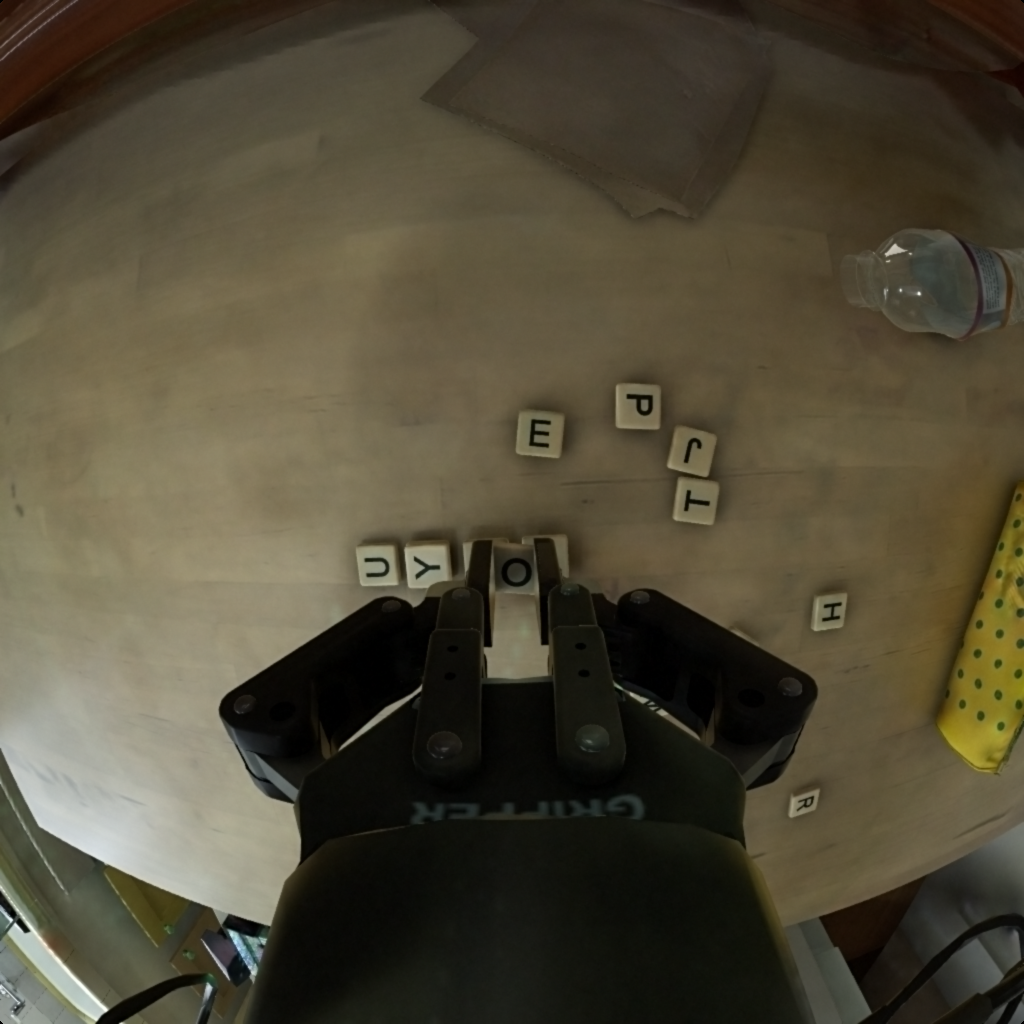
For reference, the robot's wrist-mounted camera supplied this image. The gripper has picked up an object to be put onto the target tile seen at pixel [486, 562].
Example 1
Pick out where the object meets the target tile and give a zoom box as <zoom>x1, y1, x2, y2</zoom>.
<zoom>410, 470, 580, 640</zoom>
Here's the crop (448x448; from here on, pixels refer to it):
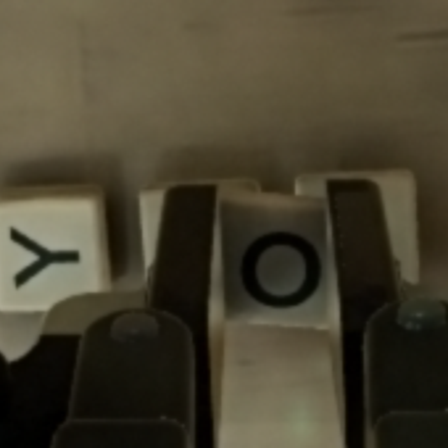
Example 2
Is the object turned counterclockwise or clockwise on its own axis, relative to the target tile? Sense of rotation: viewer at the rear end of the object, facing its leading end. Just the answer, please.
Clockwise
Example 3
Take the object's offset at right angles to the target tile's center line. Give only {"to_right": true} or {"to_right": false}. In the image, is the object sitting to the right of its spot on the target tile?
{"to_right": true}
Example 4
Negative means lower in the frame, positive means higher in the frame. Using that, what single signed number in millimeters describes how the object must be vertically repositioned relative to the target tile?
-4.5 mm
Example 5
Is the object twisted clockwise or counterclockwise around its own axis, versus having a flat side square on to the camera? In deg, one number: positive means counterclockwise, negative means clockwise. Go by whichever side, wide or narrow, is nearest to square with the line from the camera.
-1
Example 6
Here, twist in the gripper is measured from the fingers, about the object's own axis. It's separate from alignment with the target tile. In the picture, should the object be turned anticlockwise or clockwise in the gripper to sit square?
anticlockwise
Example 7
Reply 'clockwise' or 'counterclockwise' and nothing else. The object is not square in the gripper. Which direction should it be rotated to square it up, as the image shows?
counterclockwise
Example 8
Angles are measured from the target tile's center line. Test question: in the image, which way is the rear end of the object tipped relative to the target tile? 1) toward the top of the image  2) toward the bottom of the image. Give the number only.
2
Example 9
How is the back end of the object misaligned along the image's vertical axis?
Tilted down
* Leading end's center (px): (280, 254)
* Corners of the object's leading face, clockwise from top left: (216, 187), (354, 198), (341, 317), (208, 306)
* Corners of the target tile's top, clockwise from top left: (136, 187), (257, 181), (265, 299), (146, 304)
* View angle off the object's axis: 28°
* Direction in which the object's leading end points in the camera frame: [0.03, -0.37, 0.93]
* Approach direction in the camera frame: [0.05, -0.14, 0.99]
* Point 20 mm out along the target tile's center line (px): (187, 277)
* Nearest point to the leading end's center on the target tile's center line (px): (184, 283)
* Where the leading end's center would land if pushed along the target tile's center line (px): (285, 217)
